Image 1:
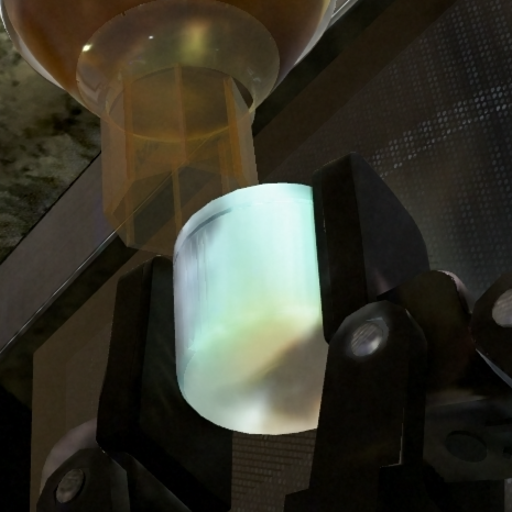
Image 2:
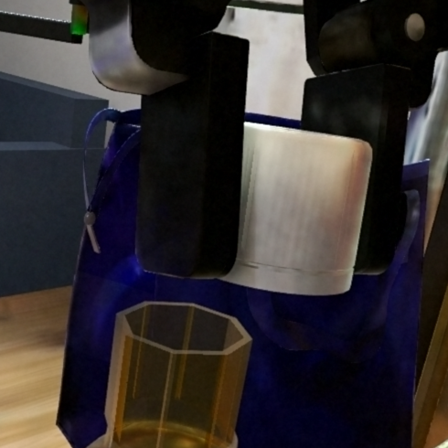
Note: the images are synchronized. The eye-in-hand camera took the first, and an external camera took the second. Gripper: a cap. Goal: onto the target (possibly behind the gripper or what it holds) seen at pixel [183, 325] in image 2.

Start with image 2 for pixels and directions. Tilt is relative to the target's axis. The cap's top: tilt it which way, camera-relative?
Toward the camera.
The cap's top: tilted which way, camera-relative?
Away from the camera.
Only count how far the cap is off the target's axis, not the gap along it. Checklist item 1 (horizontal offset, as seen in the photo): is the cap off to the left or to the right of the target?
Right
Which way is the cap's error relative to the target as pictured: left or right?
Right
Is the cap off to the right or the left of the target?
It's off to the right.
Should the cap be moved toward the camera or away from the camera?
toward the camera
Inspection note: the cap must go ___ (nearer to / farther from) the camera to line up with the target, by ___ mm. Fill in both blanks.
Nearer to, 3.7 mm
